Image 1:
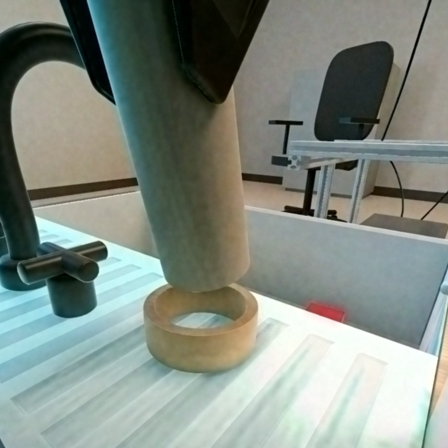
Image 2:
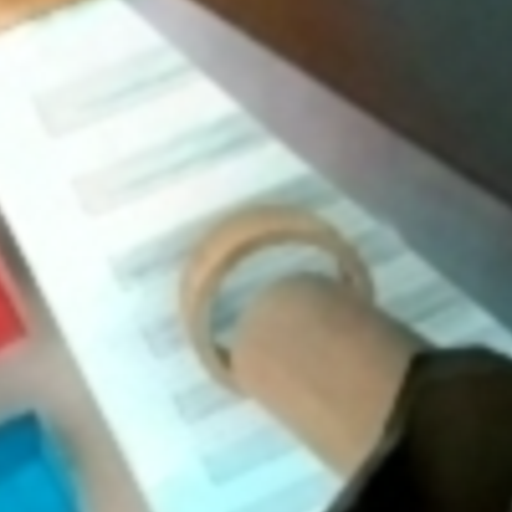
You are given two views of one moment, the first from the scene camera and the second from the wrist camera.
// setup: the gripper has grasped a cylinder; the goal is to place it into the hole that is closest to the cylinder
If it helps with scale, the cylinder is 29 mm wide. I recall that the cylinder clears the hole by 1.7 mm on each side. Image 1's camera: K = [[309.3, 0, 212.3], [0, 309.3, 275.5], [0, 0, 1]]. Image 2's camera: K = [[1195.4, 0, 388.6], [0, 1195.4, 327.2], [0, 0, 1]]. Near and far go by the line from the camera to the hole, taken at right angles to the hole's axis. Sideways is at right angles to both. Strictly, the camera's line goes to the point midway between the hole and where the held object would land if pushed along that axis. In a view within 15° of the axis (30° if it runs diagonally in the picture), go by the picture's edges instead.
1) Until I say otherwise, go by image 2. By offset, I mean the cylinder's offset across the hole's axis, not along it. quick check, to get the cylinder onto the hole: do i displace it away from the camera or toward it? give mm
away from the camera, 1.8 mm

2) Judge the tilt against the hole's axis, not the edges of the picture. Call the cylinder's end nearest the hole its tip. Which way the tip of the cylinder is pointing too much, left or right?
It points too much to the left.
